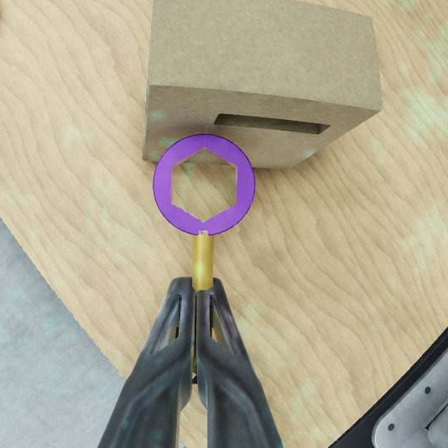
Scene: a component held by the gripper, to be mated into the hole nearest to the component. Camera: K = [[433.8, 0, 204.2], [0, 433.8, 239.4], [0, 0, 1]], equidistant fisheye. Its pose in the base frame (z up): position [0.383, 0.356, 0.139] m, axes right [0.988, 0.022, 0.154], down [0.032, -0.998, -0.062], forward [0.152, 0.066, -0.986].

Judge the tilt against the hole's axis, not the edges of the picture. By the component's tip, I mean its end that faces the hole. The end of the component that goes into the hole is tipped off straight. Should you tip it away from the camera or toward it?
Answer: away
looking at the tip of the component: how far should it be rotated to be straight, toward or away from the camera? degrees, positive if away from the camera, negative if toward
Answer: +7°
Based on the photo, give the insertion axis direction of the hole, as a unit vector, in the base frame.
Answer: [0.00, 1.00, 0.00]
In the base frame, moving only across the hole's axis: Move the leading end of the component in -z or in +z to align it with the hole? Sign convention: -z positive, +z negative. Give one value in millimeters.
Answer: -5.9
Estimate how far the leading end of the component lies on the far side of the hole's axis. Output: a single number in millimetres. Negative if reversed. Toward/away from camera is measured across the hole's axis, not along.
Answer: 2.6
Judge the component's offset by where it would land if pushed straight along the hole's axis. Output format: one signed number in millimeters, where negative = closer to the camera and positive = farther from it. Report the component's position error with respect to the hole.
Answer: 2.6
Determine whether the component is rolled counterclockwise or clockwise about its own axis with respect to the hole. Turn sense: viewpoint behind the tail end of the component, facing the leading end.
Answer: Counterclockwise
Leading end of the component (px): [205, 135]
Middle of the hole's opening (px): [272, 124]
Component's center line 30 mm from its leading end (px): [202, 272]
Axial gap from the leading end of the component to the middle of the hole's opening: 1.9 mm
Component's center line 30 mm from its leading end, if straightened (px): [202, 273]
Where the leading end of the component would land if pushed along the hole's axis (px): [205, 127]
